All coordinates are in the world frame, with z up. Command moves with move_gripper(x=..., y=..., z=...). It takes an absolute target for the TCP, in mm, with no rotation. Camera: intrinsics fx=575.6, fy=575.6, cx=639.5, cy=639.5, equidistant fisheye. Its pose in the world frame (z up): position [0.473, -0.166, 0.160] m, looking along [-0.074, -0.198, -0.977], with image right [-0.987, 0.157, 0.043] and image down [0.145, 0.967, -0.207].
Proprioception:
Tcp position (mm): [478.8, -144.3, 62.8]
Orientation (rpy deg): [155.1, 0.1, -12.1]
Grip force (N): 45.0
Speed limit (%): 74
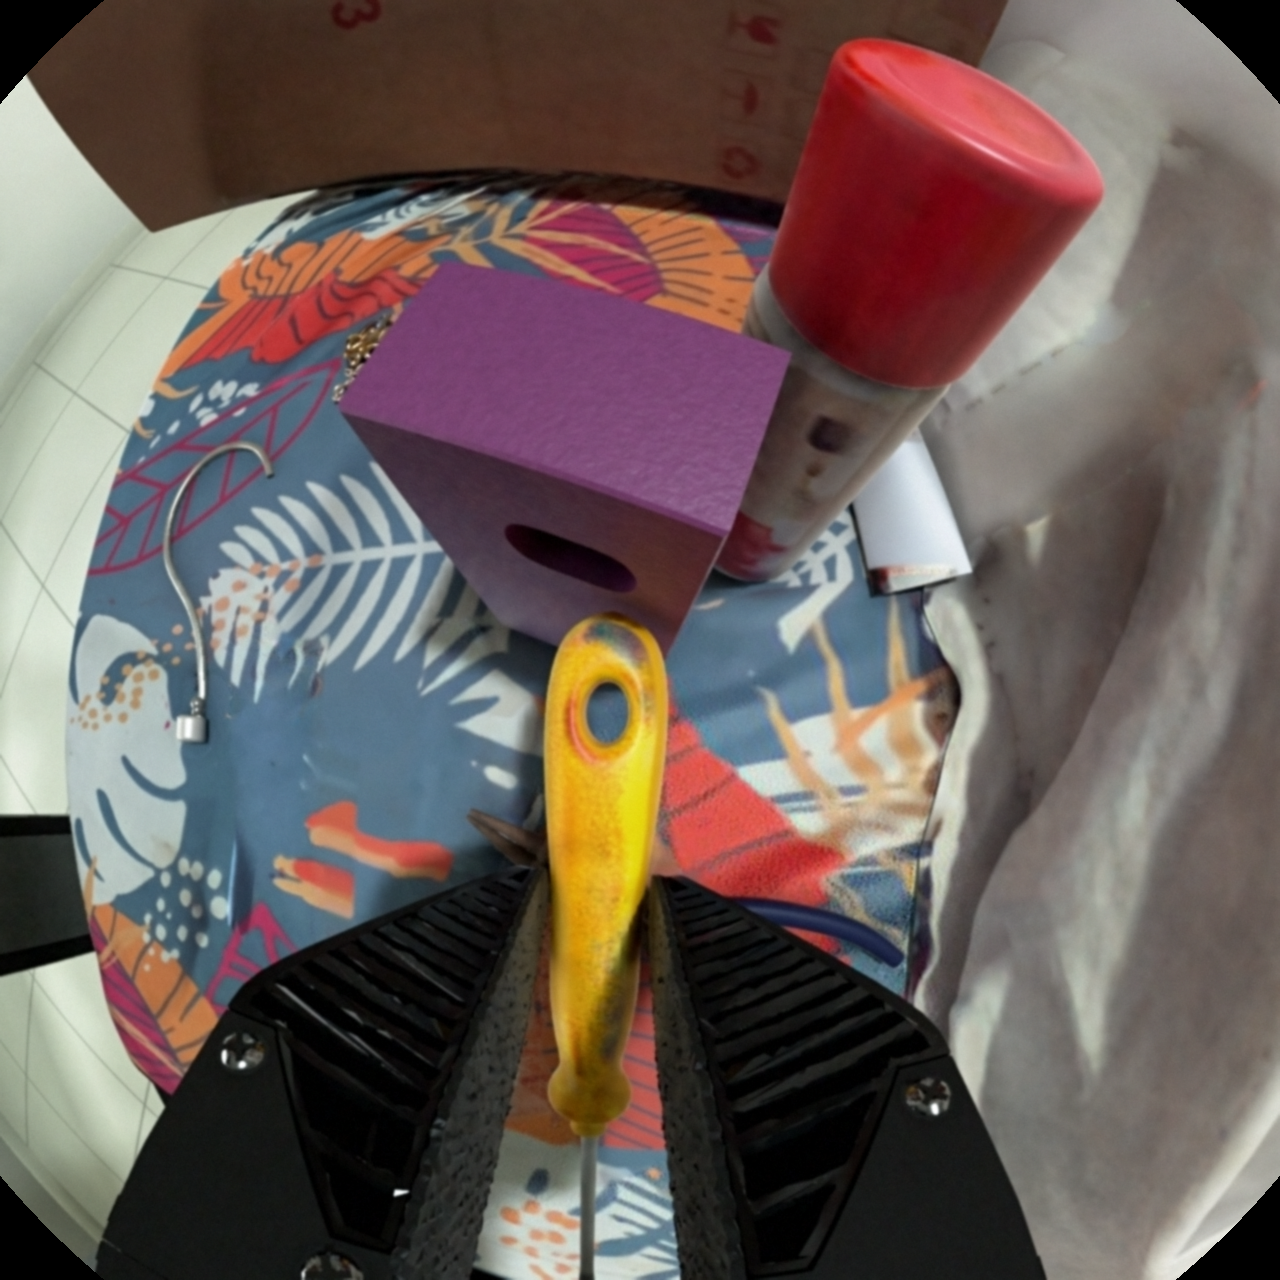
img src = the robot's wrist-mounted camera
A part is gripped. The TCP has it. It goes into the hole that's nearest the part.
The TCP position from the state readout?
[478.8, -144.3, 62.8]

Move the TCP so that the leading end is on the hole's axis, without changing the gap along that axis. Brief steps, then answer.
Now at [478.8, -144.3, 62.8]
Move by [6.4, -3.7, 11.6]
x: 478.8 + 6.4 = 485.2
y: -144.3 - 3.7 = -148.0
z: 62.8 + 11.6 = 74.4
=> move_gripper(x=485.2, y=-148.0, z=74.4)
